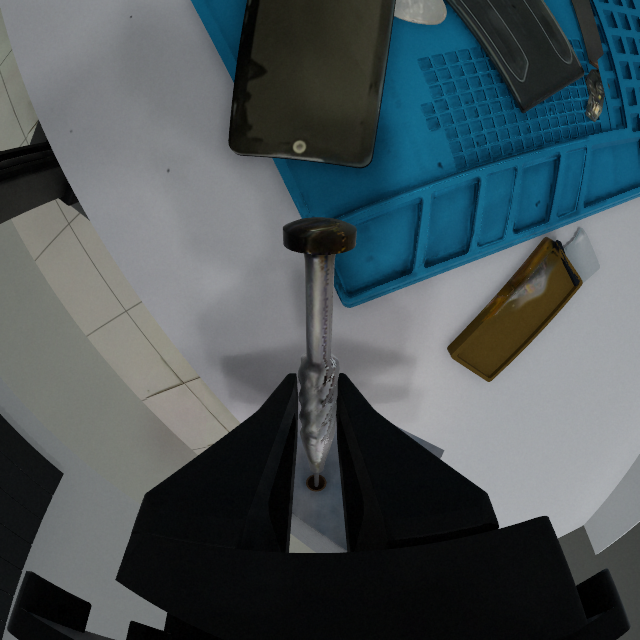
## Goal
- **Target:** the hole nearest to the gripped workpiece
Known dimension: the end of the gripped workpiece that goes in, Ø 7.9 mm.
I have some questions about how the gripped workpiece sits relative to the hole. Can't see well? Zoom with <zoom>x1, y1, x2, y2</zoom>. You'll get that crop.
<zoom>250, 440, 350, 540</zoom>
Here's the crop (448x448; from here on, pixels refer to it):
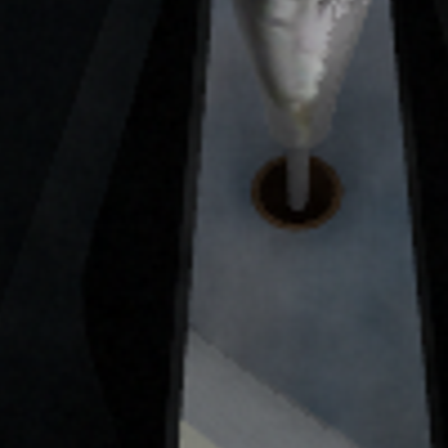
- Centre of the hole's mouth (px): [296, 191]
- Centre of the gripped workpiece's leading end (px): [298, 202]
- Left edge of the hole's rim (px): [259, 191]
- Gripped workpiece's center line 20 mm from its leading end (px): [298, 114]
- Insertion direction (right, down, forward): [-0.01, 0.85, 0.53]
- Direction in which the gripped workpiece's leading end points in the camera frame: [-0.01, 0.85, 0.53]
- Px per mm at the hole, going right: 8.8
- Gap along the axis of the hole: 0.7 mm
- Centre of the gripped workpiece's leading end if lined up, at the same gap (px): [296, 188]
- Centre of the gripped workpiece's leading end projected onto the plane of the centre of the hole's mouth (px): [298, 205]
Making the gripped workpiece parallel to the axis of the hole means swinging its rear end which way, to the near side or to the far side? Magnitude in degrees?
0°
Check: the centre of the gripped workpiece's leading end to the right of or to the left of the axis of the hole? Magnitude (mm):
0.1 mm right
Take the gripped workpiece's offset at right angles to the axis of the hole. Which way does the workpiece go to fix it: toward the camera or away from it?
Away from the camera, 1.8 mm.
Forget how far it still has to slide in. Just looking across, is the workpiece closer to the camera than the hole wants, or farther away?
closer
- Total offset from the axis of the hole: 1.8 mm
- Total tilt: 0°
